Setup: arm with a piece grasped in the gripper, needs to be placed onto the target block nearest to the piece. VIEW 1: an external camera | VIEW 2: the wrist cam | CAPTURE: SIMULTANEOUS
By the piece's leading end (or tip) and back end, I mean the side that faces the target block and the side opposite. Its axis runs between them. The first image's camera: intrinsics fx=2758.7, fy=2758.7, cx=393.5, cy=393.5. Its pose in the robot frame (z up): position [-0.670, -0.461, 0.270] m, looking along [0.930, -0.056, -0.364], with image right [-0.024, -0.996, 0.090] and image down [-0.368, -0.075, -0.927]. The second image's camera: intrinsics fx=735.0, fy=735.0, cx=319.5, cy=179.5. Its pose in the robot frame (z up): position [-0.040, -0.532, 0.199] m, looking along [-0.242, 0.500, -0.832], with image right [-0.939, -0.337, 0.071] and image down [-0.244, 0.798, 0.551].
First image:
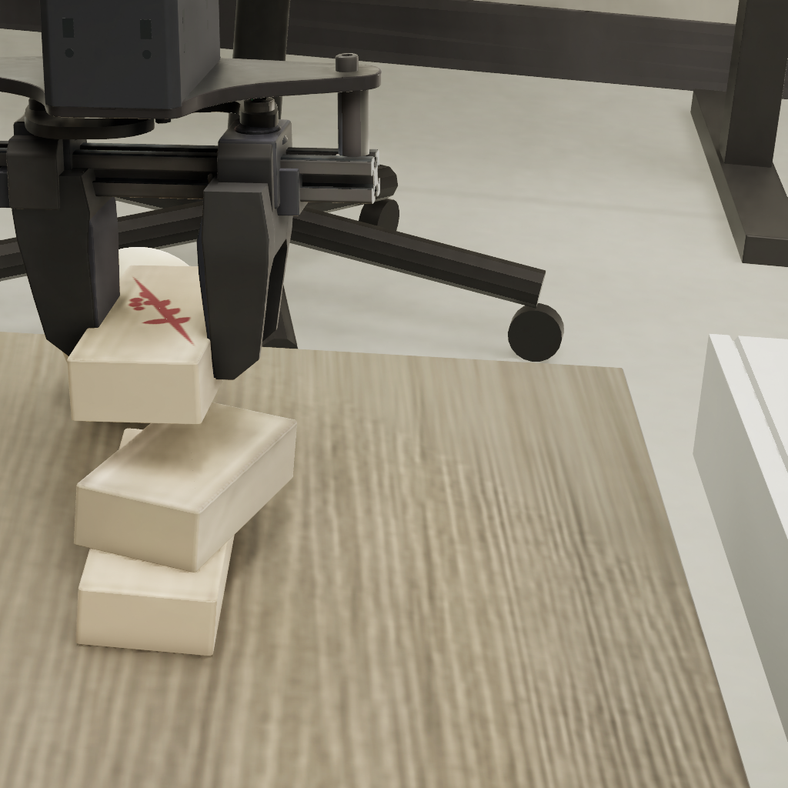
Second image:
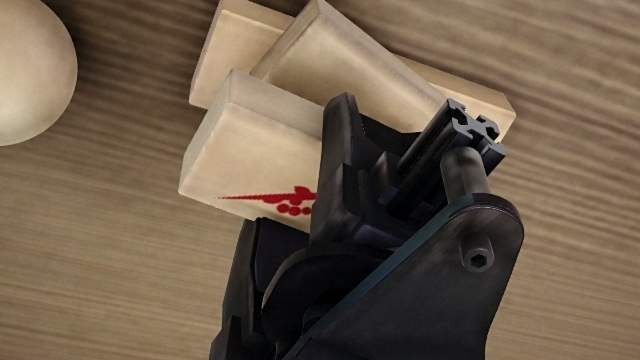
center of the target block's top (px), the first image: [190, 449]
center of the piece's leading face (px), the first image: [164, 371]
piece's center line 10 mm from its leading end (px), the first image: [162, 330]
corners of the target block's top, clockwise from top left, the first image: [72, 483], [182, 393], [300, 419], [200, 511]
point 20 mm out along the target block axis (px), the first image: [196, 367]
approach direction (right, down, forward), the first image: [-0.09, 0.93, 0.36]
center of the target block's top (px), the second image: [370, 122]
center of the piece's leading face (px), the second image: [319, 159]
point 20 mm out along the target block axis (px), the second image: [380, 162]
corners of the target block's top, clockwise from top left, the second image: [319, 12], [487, 144], [412, 214], [245, 99]
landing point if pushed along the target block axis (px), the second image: [315, 132]
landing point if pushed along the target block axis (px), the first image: [161, 425]
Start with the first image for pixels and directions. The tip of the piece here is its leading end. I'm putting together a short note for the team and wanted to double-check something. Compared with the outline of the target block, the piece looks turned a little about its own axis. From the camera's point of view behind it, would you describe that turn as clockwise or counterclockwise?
Counterclockwise
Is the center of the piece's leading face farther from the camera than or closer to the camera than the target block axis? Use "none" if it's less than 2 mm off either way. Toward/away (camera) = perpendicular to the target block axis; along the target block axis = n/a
farther
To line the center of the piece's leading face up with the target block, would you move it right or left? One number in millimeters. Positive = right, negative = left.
7.0
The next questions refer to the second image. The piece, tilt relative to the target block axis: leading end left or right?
right
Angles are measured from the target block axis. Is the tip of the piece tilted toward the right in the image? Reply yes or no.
yes
